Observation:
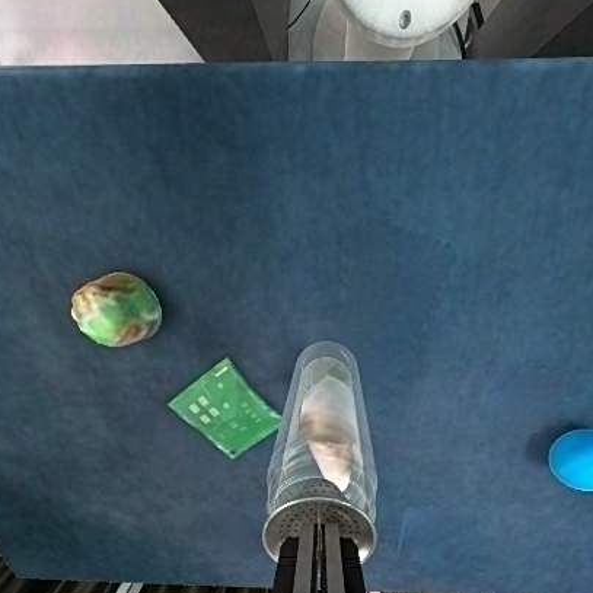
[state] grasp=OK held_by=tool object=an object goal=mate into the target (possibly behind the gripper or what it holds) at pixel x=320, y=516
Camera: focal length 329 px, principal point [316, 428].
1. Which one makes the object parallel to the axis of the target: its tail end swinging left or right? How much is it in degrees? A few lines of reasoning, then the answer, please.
Leading end at [320, 495]
30 mm back along its center line: [319, 546]
If it were straight, that would be at [317, 547]
The difference has a component of 1.4 px right
At about 2.52 px/mm, that's 1.4 / 2.52 = 0.6 mm
Its tail end leans asin(0.6 / 30) = 1° that way, so its leading end points left
Final answer: 1° left

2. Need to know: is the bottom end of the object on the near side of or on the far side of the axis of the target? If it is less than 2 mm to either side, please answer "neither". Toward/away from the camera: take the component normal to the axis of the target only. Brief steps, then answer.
Leading end at [320, 495], target at [320, 516]
Gap along the axis ≈ 1.8 mm
Pushed straight in, it lands at [320, 492]
Its miss has a component of 23.4 px to the near side
Scale that way ≈ 1.5 px/mm
Offset = 23.4 / 1.5 = 15.6 mm
Final answer: near side
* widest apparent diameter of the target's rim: 97 px
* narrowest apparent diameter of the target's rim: 70 px
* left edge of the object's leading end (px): [297, 494]
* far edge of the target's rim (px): [319, 548]
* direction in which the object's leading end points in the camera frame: [0.02, -0.51, 0.86]
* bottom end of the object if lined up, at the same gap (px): [320, 518]
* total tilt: 1°
